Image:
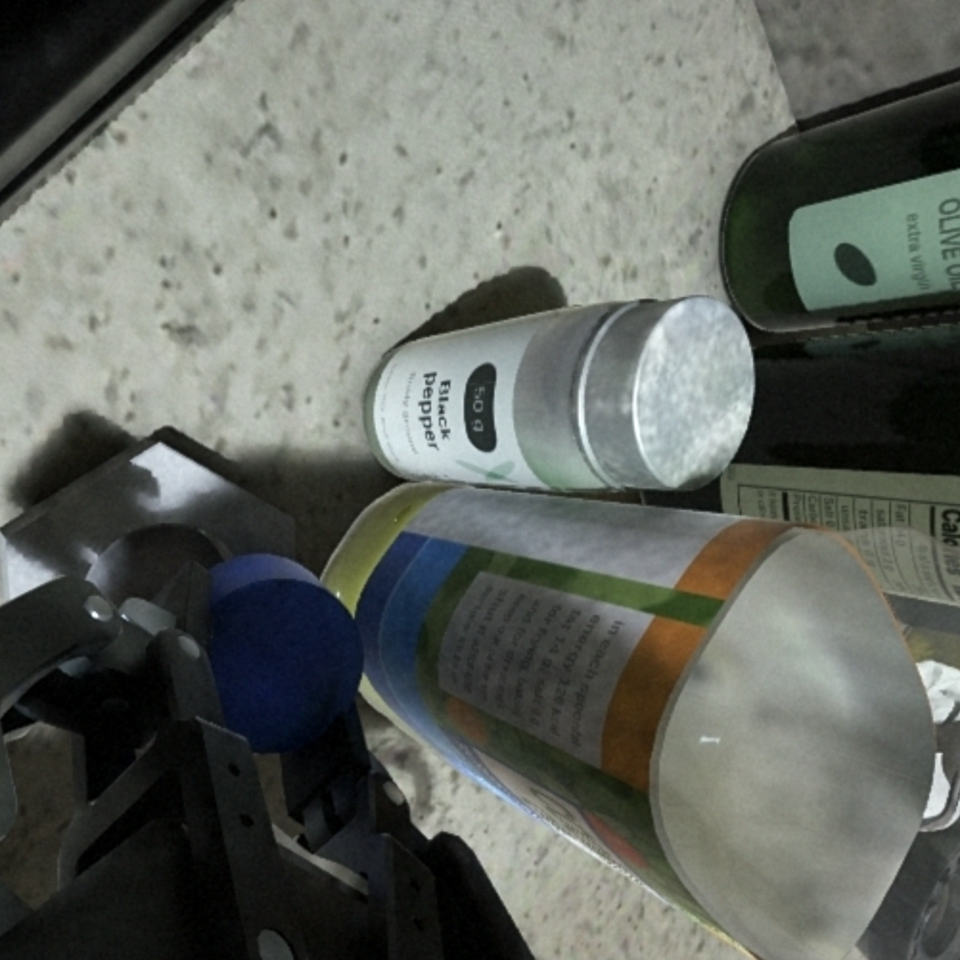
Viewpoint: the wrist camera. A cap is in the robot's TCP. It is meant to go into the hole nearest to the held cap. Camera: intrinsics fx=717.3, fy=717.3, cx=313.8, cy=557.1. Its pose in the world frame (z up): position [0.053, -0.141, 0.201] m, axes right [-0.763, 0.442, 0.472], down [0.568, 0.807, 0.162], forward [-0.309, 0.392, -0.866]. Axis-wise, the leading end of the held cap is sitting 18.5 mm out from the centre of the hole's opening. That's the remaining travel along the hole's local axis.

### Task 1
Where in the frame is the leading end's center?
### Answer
(254, 632)
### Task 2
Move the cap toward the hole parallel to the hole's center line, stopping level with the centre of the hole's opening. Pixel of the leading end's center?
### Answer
(228, 615)
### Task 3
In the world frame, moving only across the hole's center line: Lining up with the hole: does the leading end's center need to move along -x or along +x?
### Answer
+x
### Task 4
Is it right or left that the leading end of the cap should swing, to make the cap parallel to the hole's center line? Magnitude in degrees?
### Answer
Left, 13 deg
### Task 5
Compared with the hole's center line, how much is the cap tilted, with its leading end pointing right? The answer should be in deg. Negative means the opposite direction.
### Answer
13
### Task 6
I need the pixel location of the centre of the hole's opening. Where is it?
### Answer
(167, 609)
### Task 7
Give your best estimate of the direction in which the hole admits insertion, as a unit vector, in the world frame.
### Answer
[0.00, 0.00, -1.00]
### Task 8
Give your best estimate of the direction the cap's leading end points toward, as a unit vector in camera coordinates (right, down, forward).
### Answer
[-0.27, -0.24, 0.93]
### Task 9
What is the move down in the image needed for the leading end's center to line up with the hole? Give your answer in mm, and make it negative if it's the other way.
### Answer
-3.7
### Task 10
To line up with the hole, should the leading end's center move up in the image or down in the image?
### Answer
Up
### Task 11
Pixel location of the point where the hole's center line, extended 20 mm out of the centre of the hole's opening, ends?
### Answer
(191, 628)
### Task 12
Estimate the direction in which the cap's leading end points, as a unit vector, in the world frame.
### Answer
[-0.22, 0.06, -0.97]
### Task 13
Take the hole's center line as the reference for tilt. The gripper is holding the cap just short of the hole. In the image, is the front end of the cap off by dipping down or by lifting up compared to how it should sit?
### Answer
up
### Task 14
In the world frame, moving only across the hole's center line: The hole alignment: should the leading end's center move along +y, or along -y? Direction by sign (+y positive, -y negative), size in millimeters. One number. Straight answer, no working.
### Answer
-11.9
